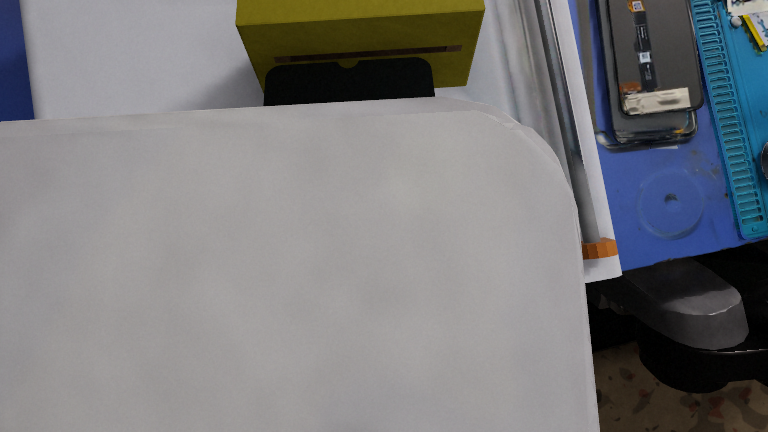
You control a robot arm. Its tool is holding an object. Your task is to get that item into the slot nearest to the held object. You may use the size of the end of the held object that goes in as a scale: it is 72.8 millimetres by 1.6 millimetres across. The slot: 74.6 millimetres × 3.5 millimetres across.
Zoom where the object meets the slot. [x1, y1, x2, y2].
[150, 0, 540, 390]
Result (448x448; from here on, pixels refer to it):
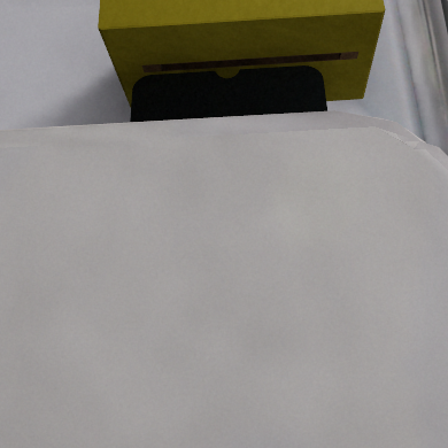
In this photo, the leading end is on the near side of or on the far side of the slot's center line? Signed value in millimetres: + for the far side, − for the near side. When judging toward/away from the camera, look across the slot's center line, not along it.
-9
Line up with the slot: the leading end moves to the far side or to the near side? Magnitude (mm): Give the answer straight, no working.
Far side, 9 mm
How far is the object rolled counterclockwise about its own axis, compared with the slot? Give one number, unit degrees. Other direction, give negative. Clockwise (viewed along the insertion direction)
1
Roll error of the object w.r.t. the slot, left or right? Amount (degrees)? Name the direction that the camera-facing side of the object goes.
Left, 1°
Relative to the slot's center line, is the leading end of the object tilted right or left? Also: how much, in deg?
Right, 1°
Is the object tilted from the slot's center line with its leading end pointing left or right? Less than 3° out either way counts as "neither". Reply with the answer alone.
neither
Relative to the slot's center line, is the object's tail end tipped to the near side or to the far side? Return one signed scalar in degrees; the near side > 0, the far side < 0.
1
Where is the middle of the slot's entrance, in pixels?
(250, 62)
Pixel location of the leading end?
(227, 71)
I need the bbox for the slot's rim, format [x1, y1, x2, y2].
[159, 53, 340, 70]
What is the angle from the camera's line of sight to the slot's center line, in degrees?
46°
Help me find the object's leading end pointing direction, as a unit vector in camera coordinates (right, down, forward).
[-0.06, -0.91, 0.41]
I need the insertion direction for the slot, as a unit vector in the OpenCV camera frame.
[-0.07, -0.92, 0.39]
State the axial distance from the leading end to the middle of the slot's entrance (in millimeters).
13 mm
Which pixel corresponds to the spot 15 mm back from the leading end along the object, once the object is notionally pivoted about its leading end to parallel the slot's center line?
(229, 102)
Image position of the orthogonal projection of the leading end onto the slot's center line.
(252, 86)
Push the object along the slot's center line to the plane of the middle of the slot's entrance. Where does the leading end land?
(226, 46)
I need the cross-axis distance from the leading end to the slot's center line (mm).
13 mm
